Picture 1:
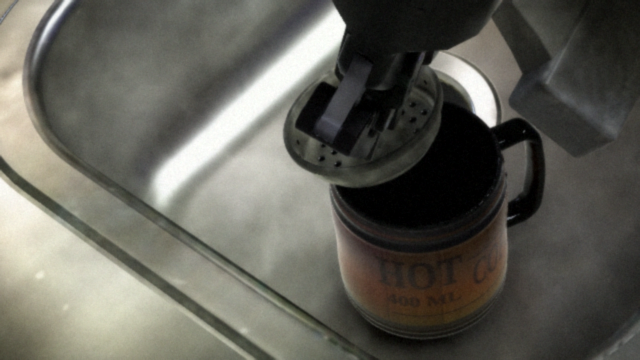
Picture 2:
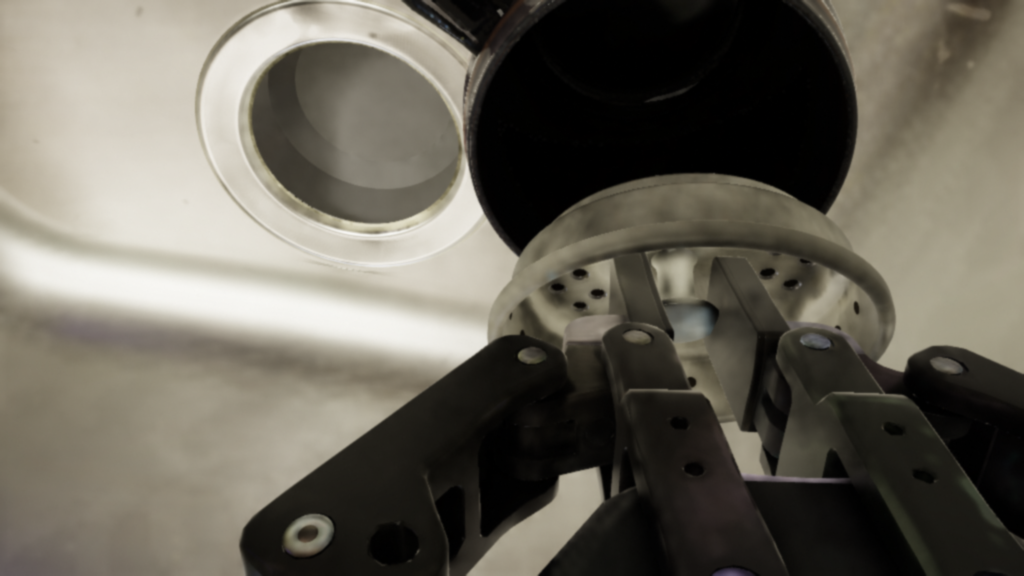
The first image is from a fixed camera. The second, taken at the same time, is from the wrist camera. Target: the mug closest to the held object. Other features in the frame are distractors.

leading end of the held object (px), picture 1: [375, 142]
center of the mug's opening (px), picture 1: [416, 161]
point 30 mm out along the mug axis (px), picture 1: [413, 123]
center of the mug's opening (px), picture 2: [658, 160]
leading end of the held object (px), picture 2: [674, 259]
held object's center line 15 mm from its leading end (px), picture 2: [678, 317]
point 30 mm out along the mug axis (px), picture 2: [671, 244]
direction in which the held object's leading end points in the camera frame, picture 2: [0.05, -0.85, 0.53]
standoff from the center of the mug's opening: 10.3 mm
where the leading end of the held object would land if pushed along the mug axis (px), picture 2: [670, 232]
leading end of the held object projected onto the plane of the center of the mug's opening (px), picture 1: [377, 155]

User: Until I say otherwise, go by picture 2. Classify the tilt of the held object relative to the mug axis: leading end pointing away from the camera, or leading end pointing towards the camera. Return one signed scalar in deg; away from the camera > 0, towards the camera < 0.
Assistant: -16.5

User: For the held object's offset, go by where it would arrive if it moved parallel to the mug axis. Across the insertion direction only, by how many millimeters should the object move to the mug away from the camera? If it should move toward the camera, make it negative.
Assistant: -20.1 mm

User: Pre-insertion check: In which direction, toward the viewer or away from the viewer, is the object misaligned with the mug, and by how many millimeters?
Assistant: Away from the viewer, 20.1 mm

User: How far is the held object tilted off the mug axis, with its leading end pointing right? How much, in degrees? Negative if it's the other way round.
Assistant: +4.3

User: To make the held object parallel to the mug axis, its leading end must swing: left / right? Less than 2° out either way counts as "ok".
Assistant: left
